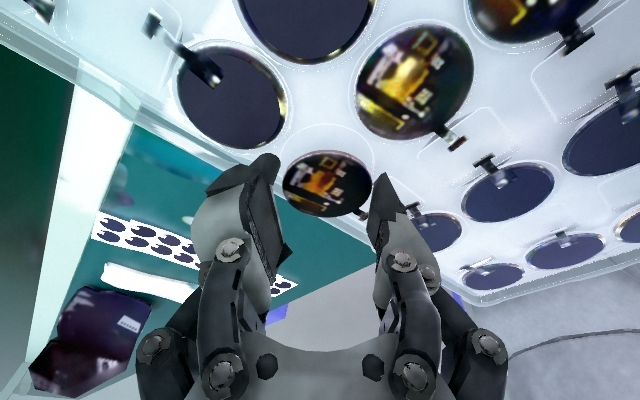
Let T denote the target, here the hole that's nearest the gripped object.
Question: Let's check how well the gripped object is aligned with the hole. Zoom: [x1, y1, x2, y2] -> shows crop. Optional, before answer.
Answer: [240, 90, 400, 250]
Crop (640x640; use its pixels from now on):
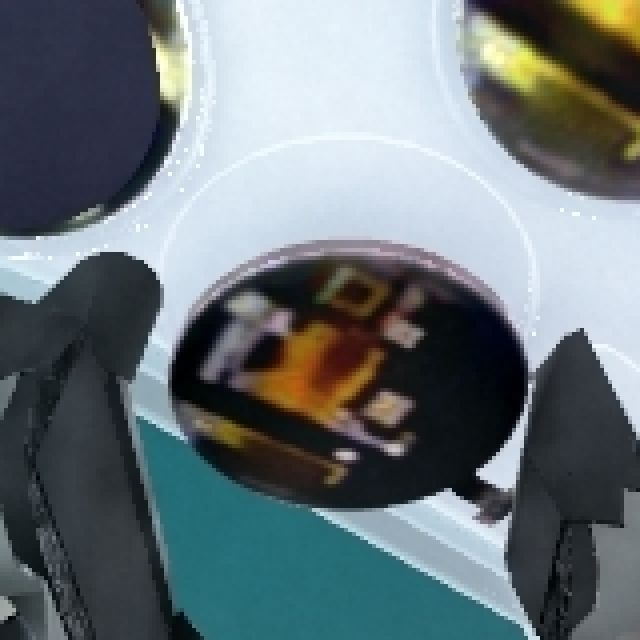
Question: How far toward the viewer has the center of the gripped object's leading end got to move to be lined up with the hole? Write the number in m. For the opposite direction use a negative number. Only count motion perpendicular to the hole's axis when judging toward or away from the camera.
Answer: 0.006
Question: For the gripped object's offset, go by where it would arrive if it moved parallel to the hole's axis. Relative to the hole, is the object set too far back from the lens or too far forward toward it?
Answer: Too far back from the lens, 6 mm.
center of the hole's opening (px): (346, 311)
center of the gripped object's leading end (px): (347, 382)
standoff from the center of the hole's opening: 0.007 m
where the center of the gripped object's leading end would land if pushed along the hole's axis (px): (347, 348)
